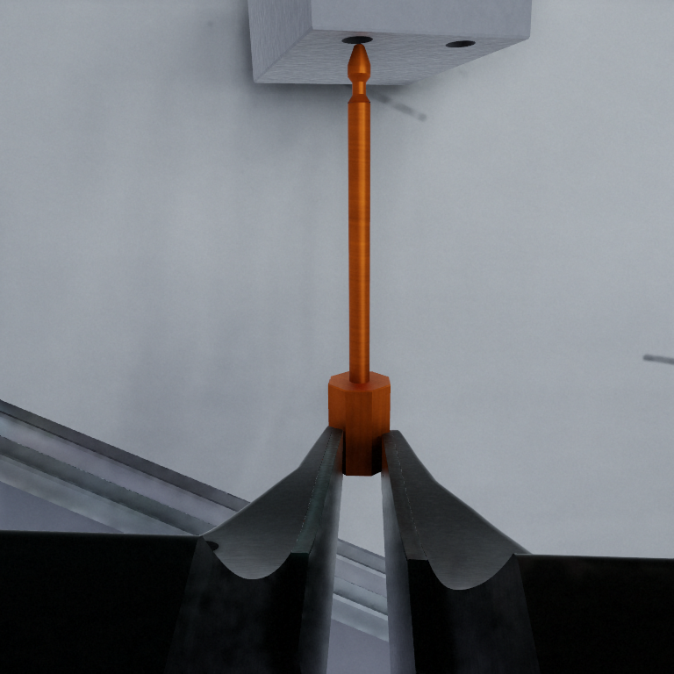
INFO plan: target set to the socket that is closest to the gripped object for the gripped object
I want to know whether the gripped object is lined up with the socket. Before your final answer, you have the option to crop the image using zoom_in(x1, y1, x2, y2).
zoom_in(230, 0, 460, 230)
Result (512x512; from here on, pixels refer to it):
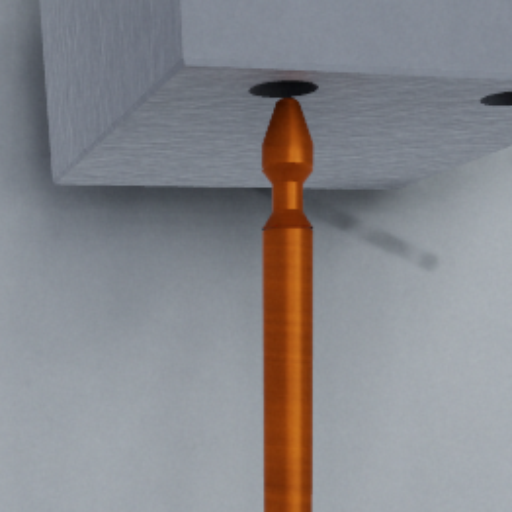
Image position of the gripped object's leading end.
(287, 99)
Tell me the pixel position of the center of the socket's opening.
(283, 89)
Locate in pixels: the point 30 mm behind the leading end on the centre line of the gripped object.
(287, 424)
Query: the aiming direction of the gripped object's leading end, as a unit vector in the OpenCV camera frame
[-0.01, -0.97, -0.25]
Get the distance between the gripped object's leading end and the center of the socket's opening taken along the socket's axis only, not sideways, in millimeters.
1.6 mm
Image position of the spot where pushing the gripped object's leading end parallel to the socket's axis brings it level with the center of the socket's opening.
(287, 81)
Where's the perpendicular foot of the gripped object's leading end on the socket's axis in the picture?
(283, 106)
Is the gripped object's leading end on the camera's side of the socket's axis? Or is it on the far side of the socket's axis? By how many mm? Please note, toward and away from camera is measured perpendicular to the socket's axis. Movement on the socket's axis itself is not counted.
Camera's side, 3.1 mm
